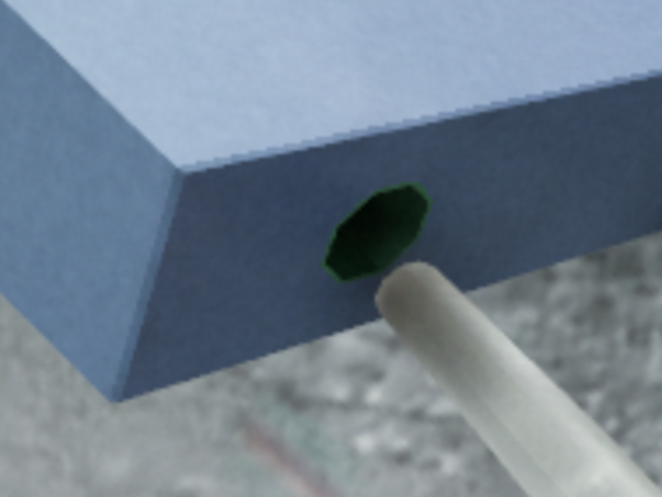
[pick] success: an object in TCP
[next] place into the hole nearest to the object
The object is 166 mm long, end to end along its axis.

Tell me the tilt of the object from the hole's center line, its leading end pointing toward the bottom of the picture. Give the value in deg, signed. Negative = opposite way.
-3
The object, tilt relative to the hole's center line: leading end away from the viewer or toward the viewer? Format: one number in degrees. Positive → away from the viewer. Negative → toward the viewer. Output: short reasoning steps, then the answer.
If it were straight, the object would be seen about 63° from end-on
It's seen about 61° from end-on
Its tail end leans 63 - 61 = 2° toward the viewer, so its leading end points away from the viewer
Answer: 2
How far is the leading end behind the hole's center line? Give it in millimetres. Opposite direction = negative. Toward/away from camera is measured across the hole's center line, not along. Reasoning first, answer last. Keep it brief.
Leading end at (401,283), hole at (378,233)
Gap along the axis ≈ 1.1 mm
Pushed straight in, it lands at (394,276)
Its miss has a component of 43.0 px away from the viewer
Scale that way ≈ 5.23 px/mm
Offset = 43.0 / 5.23 = 8.2 mm
Answer: 8.2
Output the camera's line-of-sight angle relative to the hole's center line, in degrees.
61
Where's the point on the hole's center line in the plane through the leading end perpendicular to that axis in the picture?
(385,240)
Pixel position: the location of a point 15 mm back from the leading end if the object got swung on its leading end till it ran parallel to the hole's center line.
(506,384)
